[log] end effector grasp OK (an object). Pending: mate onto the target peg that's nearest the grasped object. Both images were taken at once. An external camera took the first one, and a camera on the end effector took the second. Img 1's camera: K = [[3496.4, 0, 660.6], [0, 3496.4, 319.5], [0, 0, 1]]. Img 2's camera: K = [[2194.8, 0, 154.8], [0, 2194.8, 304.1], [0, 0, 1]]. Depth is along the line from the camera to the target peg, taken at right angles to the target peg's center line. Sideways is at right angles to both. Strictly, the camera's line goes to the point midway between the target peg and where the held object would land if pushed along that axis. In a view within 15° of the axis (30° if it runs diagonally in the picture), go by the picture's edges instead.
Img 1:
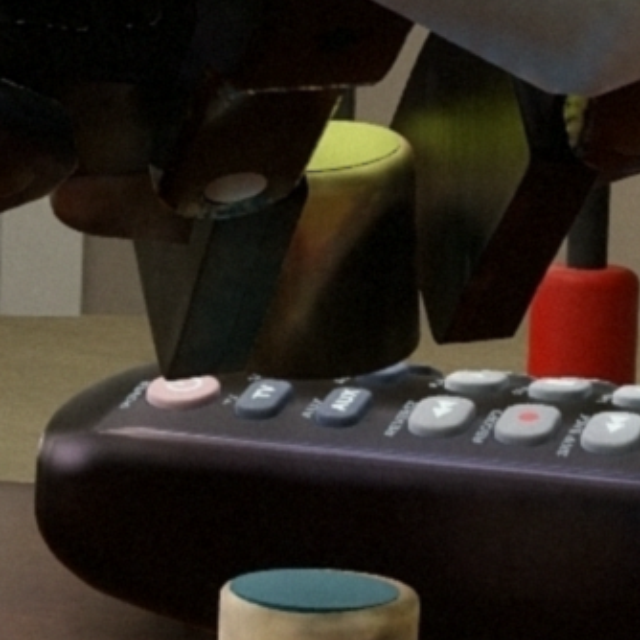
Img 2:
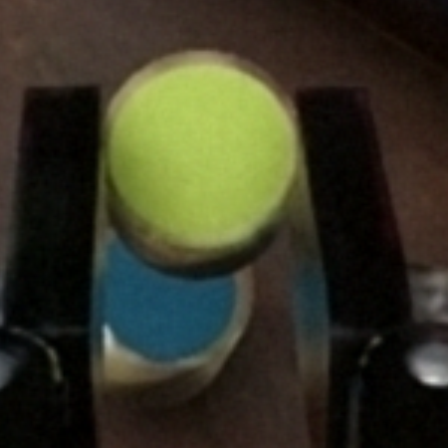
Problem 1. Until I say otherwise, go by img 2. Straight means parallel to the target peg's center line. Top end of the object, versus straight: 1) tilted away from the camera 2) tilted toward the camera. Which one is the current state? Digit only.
2
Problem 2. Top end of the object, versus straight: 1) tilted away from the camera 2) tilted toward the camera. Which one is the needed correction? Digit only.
1
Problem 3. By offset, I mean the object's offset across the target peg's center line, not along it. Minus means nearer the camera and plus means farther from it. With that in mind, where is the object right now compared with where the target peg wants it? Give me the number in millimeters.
+2 mm
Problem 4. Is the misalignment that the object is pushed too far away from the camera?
Yes
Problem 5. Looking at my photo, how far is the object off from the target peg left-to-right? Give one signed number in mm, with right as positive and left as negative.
-1 mm
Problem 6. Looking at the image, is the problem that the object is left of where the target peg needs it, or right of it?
It's left of it.
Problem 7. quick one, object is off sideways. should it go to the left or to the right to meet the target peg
to the right
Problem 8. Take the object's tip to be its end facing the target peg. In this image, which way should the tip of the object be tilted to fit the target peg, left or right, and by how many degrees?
Left, 3 degrees
